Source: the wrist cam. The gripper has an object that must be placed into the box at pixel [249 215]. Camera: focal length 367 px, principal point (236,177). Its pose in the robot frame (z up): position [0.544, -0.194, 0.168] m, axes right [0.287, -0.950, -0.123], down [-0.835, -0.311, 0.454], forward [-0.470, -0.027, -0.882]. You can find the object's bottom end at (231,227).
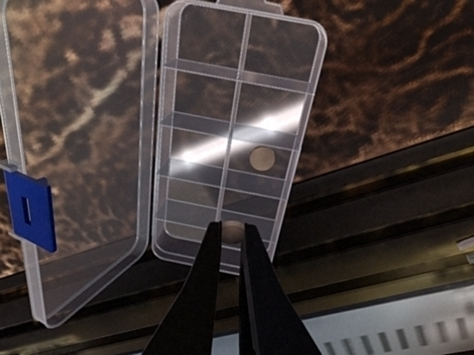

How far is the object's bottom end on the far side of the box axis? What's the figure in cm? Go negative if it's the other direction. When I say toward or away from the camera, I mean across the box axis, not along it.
-0.99

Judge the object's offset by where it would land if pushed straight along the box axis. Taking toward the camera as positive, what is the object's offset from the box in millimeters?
9.9 mm

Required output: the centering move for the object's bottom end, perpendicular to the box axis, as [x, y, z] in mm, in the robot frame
[-9.0, -7.6, 0.0]

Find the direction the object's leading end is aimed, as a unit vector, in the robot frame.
[0.24, 0.20, -0.95]

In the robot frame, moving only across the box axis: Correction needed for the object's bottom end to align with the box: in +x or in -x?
-x

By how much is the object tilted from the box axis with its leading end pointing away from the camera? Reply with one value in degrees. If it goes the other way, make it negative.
-15

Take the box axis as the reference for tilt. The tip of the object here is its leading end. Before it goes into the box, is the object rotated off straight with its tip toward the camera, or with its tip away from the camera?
It's rotated with its tip toward the camera.

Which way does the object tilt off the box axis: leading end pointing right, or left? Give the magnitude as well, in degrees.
Left, 10°

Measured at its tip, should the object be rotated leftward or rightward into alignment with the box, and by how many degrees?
Rightward, 10°

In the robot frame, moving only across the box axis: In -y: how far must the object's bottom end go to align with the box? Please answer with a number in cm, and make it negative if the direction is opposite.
0.76

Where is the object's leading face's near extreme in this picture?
(234,218)

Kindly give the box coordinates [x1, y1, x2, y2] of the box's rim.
[215, 188, 285, 242]

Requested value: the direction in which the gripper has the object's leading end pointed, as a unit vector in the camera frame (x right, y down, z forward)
[0.00, -0.69, 0.72]

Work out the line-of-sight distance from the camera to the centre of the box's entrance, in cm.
17.6 cm

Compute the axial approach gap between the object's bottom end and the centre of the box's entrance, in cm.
2.59 cm

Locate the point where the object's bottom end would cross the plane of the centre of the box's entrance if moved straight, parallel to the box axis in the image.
(239,195)

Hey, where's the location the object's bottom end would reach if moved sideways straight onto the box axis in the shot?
(243,250)
